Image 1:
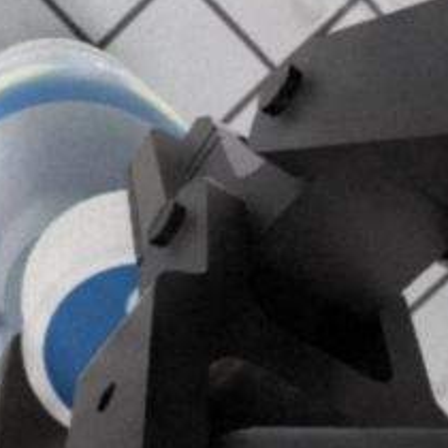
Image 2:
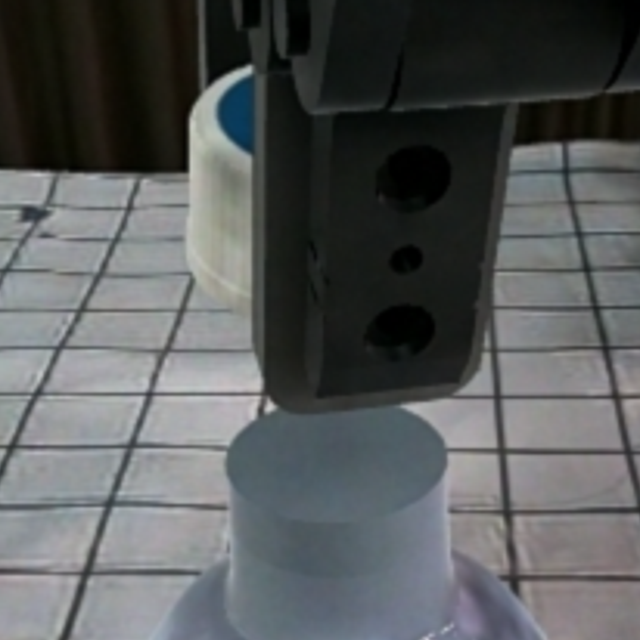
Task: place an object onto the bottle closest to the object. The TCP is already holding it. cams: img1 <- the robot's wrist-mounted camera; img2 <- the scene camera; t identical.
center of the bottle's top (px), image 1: (81,299)
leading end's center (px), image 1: (132,292)
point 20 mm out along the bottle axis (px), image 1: (87,338)
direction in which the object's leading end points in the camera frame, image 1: [-0.01, -0.35, 0.94]
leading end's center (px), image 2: (327,252)
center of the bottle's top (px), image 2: (336,455)
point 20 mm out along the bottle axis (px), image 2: (329,298)
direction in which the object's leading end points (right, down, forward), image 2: [-0.05, 0.78, 0.62]
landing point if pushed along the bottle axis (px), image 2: (334,410)
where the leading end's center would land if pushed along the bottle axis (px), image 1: (120,256)
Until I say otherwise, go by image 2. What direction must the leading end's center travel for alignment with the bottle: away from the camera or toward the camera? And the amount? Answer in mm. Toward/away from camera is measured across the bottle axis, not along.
toward, 9.4 mm
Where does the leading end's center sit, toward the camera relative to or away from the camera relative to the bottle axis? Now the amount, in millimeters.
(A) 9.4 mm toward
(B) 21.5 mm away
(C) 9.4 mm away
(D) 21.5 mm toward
C
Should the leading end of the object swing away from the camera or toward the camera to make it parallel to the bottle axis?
toward
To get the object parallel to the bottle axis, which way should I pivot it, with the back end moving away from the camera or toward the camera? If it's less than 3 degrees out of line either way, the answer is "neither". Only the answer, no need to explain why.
away
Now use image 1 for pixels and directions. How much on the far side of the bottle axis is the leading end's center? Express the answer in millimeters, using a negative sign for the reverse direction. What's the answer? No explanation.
-5.3
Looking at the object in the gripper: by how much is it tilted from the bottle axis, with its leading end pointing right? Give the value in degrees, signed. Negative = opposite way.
+4
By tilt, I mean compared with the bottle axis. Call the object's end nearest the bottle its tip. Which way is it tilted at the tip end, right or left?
right
